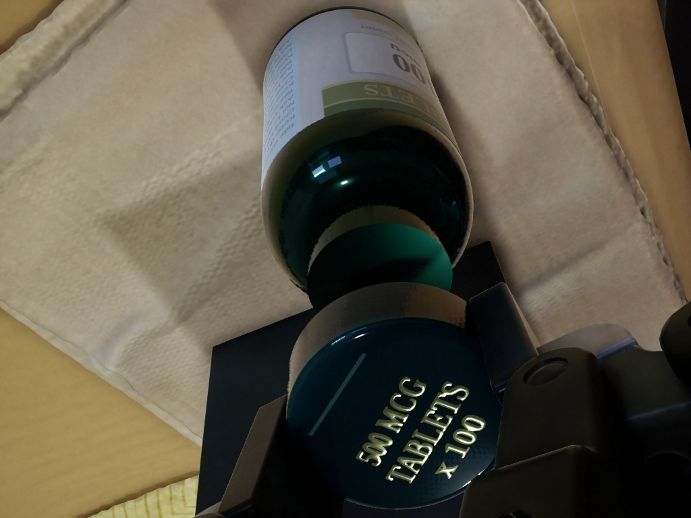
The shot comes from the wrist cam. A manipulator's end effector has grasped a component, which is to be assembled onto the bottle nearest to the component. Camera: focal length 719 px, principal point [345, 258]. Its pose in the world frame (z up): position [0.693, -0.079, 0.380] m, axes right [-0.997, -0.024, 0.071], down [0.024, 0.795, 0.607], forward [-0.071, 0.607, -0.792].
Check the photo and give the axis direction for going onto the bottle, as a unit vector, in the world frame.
[0.00, 0.00, -1.00]

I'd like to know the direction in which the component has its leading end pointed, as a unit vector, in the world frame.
[-0.04, 0.22, -0.97]

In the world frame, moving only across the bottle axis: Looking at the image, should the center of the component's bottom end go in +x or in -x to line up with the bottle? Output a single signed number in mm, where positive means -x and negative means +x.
-1

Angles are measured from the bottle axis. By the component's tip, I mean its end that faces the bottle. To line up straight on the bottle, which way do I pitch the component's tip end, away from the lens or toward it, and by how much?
Toward the lens, 13°

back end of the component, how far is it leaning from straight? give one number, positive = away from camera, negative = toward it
-13°

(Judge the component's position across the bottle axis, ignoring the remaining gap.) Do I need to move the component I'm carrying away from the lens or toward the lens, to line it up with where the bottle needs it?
I need to move it toward the lens.

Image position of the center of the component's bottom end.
[395, 376]

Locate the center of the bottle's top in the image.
[380, 283]

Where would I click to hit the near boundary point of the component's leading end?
[379, 282]

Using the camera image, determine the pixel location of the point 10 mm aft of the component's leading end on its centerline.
[400, 409]

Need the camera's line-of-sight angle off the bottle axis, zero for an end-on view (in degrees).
40°

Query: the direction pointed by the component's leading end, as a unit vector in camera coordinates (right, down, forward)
[-0.03, -0.41, 0.91]

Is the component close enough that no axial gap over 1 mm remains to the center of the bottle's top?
No

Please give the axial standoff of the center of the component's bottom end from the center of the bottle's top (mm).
23 mm

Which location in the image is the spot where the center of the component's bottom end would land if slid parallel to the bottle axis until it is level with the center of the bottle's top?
[381, 296]

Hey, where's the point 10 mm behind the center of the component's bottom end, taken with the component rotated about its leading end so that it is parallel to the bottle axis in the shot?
[402, 418]
